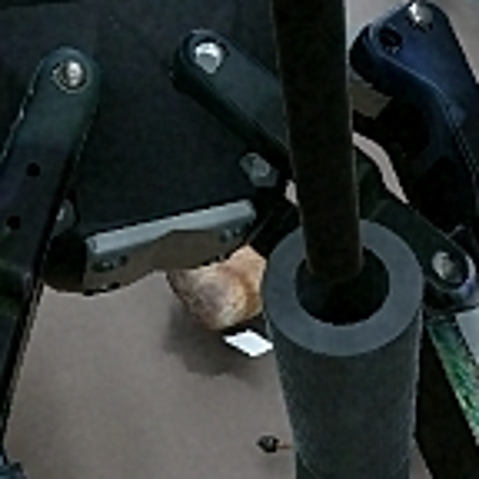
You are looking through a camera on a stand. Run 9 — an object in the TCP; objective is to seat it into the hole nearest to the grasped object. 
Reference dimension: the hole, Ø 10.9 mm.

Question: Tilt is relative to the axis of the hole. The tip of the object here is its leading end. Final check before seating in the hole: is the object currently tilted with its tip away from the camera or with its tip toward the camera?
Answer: It is tilted with its tip 4° toward the camera.

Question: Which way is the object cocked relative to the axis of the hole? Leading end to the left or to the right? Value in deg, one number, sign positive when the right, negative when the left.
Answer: 2

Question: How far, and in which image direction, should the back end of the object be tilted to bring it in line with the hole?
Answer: 2° to the right

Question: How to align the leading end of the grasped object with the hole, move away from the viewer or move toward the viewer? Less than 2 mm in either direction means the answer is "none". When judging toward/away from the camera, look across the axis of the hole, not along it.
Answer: Away

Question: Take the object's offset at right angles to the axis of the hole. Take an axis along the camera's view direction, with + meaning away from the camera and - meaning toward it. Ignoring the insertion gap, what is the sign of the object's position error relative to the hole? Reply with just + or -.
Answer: -

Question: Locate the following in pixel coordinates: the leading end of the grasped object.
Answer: [335, 261]

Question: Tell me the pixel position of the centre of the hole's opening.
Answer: [341, 282]

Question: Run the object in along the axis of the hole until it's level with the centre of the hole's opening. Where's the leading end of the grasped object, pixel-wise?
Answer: [338, 307]
